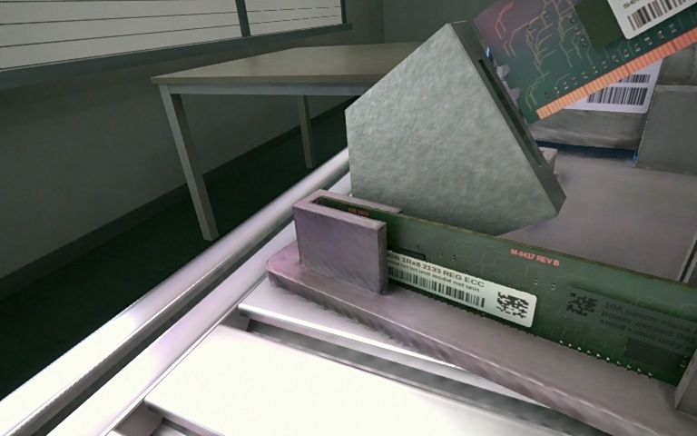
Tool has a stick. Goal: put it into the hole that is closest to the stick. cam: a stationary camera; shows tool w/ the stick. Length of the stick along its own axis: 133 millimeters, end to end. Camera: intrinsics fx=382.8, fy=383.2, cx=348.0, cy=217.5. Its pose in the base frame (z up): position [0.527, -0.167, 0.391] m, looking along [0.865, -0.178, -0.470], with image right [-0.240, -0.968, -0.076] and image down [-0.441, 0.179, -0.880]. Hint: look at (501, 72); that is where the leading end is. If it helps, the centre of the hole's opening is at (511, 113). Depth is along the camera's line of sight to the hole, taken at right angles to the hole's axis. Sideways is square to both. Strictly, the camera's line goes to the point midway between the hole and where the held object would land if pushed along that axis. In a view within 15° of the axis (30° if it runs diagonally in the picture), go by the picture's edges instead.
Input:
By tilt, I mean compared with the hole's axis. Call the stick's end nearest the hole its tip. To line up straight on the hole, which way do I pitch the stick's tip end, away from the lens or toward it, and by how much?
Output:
Away from the lens, 9°

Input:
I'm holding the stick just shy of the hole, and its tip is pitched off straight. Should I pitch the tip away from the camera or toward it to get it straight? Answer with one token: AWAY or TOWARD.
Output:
AWAY

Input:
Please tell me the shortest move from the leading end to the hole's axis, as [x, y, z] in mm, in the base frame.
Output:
[-4.3, -4.0, -8.5]

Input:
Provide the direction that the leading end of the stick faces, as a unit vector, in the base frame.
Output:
[0.53, 0.65, -0.54]

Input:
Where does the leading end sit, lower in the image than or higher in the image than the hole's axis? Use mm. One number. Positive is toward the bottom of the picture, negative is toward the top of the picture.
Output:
-10

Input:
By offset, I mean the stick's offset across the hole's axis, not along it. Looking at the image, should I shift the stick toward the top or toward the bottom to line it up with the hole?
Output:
Shift it toward the bottom of the image.

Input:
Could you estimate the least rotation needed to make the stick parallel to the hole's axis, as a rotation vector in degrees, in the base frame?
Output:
[-5, -2, -7]

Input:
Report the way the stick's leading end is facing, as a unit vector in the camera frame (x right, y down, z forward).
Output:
[-0.72, 0.36, 0.60]

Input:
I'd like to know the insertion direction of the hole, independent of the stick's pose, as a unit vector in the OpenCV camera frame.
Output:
[-0.62, 0.32, 0.71]

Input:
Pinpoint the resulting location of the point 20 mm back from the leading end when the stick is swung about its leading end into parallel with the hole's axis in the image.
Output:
(584, 18)
